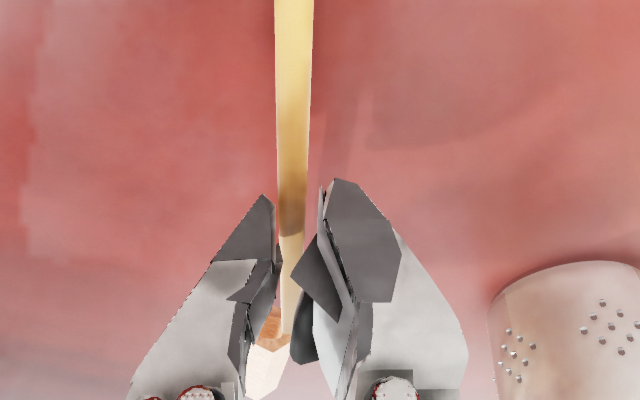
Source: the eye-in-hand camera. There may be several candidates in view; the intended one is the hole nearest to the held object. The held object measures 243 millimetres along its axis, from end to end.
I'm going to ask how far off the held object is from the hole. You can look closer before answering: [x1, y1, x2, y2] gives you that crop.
[230, 280, 330, 380]
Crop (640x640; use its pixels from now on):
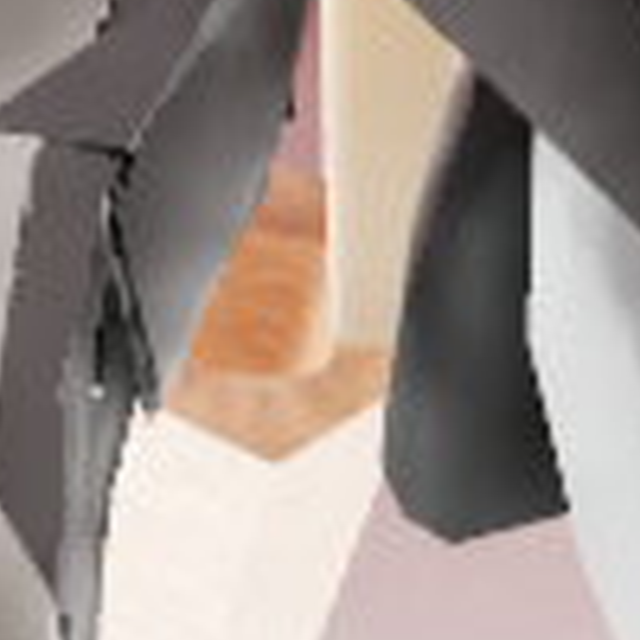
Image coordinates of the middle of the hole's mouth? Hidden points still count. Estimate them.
[261, 303]
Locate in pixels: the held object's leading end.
[389, 294]
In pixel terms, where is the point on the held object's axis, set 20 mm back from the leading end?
[390, 160]
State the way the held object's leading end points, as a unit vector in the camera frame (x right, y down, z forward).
[-0.04, 0.51, 0.86]
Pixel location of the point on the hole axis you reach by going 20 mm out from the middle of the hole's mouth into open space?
[311, 136]
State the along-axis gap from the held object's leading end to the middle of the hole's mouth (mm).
3
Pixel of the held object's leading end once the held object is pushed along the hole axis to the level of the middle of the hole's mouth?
[381, 317]
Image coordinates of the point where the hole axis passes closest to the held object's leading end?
[268, 280]
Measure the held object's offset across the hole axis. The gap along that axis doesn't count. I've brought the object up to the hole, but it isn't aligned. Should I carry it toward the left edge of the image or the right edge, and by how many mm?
The left edge, 6 mm
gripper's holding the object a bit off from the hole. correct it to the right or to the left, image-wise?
to the left
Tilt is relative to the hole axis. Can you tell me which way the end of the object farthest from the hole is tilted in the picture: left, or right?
Left
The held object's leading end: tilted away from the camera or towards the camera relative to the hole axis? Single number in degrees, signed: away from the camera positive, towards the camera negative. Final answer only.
8
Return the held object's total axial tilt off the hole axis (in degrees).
10
